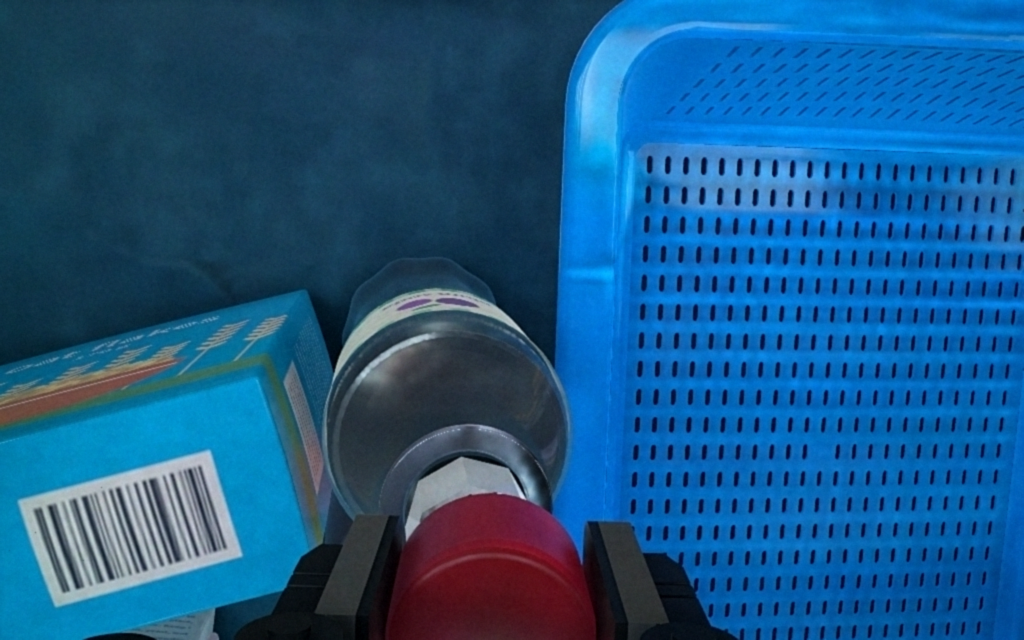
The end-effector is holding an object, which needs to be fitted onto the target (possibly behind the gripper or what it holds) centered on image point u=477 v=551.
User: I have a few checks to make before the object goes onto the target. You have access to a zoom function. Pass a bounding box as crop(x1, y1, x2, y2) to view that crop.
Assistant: crop(320, 340, 620, 640)
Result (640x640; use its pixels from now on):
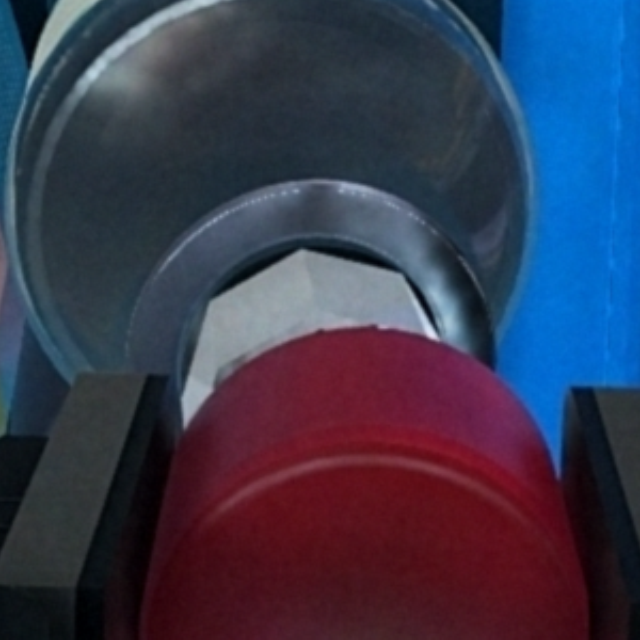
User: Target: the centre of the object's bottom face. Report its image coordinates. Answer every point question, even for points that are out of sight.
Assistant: [362, 517]
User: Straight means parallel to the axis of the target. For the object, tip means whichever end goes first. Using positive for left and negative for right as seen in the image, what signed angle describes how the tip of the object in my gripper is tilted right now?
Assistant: -5°
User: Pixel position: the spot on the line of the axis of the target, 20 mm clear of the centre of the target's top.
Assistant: [361, 557]
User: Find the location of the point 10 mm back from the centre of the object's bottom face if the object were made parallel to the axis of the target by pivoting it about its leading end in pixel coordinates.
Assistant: [377, 577]
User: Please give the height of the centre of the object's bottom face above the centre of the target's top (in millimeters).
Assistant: 17.5
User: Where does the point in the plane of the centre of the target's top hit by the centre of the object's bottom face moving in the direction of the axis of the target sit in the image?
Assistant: [339, 429]
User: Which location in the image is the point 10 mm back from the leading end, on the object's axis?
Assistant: [363, 578]
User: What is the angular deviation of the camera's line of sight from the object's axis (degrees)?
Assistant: 24
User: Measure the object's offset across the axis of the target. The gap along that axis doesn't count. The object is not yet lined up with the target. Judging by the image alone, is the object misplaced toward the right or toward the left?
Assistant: Toward the right
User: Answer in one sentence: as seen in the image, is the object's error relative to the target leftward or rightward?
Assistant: Its error is rightward.
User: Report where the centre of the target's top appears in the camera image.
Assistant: [335, 452]
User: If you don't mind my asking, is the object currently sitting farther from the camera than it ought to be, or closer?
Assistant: closer
